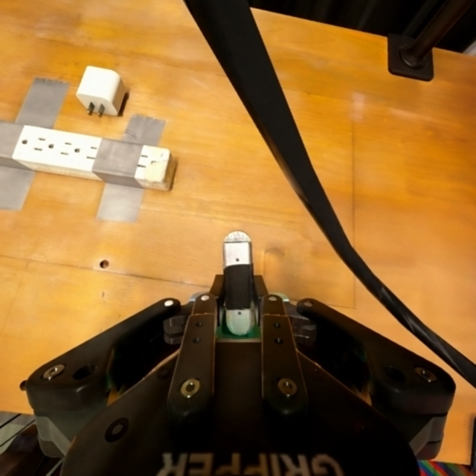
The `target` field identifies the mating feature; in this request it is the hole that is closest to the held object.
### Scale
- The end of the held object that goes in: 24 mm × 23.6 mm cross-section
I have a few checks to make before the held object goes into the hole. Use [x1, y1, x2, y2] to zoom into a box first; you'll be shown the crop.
[150, 210, 320, 380]
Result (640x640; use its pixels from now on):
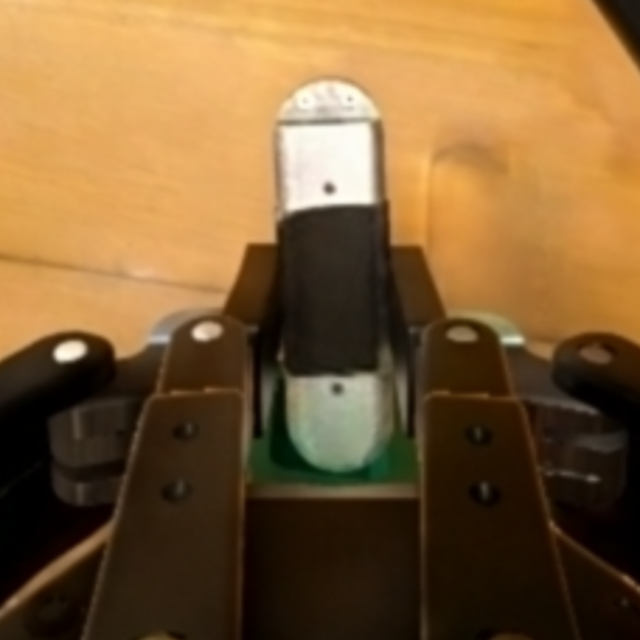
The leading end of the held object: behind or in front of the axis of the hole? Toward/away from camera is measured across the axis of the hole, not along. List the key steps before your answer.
Leading end at x=341, y=444, hole at x=329, y=426
Gap along the axis ≈ 3.7 mm
Pushed straight in, it lands at x=339, y=456
Its miss has a component of 26.5 px toward the viewer
Scale that way ≈ 3.18 px/mm
Offset = 26.5 / 3.18 = 8.3 mm
=> in front
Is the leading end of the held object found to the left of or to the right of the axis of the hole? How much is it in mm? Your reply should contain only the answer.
4.0 mm right
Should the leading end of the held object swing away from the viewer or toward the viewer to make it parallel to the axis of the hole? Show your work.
If it were straight, the held object would be seen about 45° from end-on
It's seen about 56° from end-on
Its back end leans 56 - 45 = 11° away from the viewer, so its leading end points toward the viewer
=> away
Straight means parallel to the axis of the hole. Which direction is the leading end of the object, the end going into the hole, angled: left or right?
right
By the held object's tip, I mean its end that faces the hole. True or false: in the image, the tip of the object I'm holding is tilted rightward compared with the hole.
True
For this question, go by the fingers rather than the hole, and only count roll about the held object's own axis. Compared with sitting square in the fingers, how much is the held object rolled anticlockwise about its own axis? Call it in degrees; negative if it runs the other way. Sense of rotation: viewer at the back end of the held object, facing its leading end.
0
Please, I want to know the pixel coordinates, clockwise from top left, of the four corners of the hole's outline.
x=277, y=376, x=382, y=392, x=388, y=483, x=266, y=466
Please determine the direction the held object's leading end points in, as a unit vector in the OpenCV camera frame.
[0.04, 0.99, 0.14]
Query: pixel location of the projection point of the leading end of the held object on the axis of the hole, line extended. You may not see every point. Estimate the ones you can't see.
x=331, y=415
